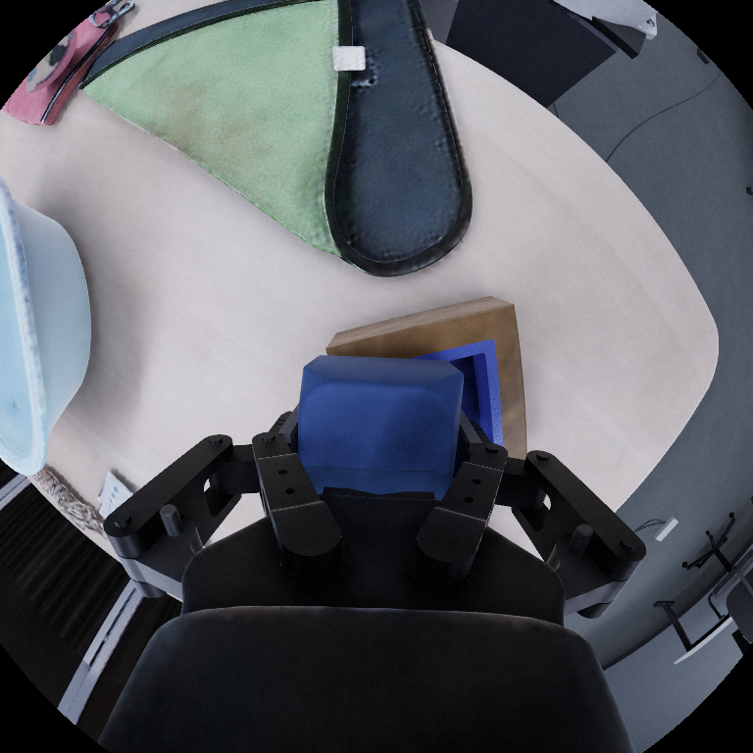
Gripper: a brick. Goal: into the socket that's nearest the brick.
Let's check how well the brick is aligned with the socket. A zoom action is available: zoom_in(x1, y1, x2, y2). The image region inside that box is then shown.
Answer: zoom_in(240, 240, 590, 590)
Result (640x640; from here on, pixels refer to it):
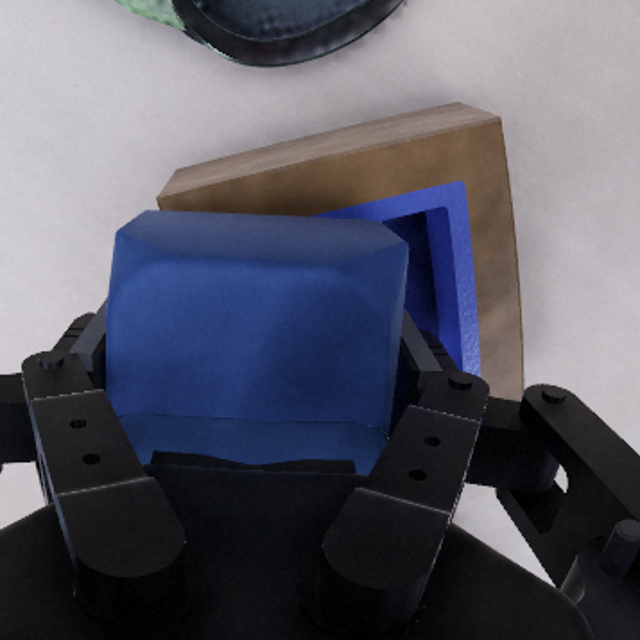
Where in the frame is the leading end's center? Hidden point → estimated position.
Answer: [256, 331]
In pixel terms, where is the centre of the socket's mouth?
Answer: [356, 336]
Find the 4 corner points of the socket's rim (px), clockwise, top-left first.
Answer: [219, 259], [446, 205], [469, 397], [275, 442]
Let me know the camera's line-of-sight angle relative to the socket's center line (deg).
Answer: 30°
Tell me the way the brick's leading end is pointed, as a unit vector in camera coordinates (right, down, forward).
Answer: [0.02, -0.20, 0.98]
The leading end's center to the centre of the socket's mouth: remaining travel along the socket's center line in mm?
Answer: 8.0 mm
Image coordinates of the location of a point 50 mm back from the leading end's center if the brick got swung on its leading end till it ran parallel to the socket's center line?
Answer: [252, 444]
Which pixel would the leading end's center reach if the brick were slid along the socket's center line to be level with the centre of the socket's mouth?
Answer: [256, 318]
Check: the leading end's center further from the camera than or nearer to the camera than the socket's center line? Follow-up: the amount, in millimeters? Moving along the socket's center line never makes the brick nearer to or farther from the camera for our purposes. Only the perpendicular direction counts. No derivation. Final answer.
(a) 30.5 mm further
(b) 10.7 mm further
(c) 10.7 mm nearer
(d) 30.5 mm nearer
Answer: c
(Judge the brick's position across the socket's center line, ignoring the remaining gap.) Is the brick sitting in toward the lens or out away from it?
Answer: in
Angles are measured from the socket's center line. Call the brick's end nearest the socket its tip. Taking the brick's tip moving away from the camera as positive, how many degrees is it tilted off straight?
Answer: 8°
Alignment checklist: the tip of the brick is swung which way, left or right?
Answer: left
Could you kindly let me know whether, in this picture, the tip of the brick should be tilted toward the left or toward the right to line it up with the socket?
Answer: The tip should be tilted toward the right.
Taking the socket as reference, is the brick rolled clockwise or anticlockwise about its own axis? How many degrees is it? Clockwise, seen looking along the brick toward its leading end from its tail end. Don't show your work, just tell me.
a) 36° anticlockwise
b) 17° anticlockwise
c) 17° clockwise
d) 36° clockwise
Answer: c
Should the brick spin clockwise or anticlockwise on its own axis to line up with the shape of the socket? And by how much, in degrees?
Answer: Anticlockwise, 17°
